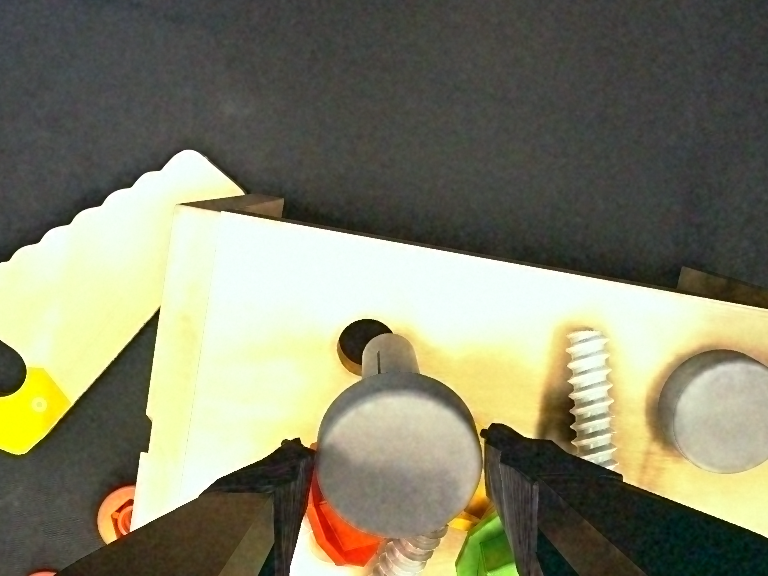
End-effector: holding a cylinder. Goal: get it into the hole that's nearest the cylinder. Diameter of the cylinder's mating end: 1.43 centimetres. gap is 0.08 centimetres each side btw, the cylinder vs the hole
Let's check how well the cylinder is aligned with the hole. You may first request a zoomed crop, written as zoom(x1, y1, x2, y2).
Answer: zoom(290, 240, 500, 450)
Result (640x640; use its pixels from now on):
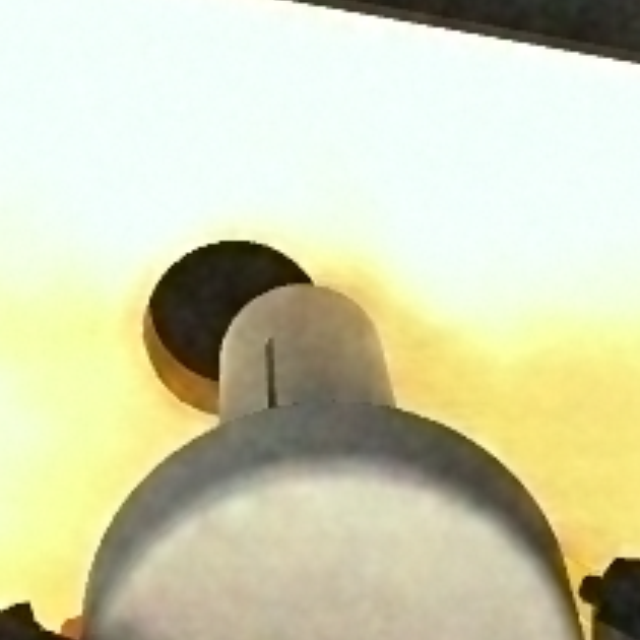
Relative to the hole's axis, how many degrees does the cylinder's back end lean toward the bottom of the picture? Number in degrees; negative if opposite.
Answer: 8.3
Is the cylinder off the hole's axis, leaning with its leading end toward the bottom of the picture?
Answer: no
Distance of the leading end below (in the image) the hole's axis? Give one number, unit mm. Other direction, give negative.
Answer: 1.1
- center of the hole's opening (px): (235, 329)
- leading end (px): (301, 358)
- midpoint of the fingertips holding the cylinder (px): (329, 638)
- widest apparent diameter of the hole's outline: 183 px
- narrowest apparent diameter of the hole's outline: 176 px
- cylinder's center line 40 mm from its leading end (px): (323, 585)
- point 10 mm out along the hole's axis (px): (235, 358)
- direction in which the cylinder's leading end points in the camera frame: [-0.03, -0.30, 0.95]
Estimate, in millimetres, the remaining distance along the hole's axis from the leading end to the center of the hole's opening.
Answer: Unclear when looking along the axis: roughly 0 to 9 mm. A look from the side would settle it.
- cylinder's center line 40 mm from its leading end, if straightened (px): (319, 507)
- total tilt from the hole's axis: 8.3°
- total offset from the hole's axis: 5.8 mm
